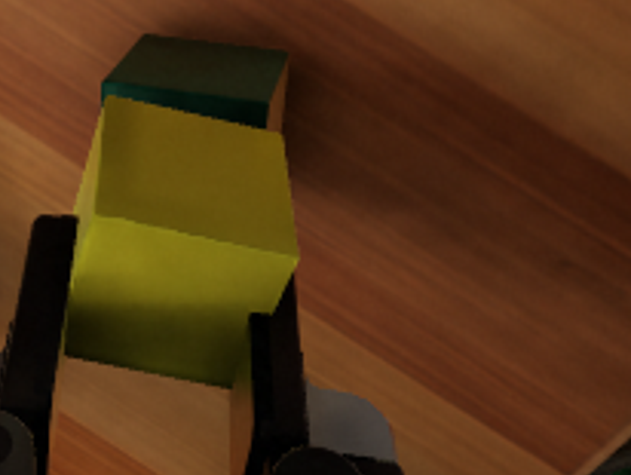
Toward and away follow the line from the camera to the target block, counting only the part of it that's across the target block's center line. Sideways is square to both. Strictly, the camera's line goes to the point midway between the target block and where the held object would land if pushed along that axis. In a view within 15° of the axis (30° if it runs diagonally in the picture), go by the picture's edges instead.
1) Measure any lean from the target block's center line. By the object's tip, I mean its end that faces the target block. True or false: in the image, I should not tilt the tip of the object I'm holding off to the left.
True
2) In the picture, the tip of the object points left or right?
left
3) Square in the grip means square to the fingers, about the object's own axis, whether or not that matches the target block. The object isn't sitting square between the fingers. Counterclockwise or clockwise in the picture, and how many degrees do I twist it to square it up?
Counterclockwise, 9°
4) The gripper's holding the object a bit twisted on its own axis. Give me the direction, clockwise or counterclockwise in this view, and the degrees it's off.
Clockwise, 9°
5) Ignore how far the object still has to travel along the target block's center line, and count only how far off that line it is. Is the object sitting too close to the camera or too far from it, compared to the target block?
Too close
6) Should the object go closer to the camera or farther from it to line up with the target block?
Farther
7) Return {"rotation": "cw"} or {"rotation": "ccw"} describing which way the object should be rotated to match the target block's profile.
{"rotation": "ccw"}
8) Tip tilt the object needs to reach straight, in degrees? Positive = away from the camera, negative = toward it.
+7°
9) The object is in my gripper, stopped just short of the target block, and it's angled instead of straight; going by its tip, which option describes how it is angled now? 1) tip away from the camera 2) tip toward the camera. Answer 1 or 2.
2
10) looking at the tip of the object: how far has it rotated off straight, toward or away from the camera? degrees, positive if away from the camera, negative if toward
-7°
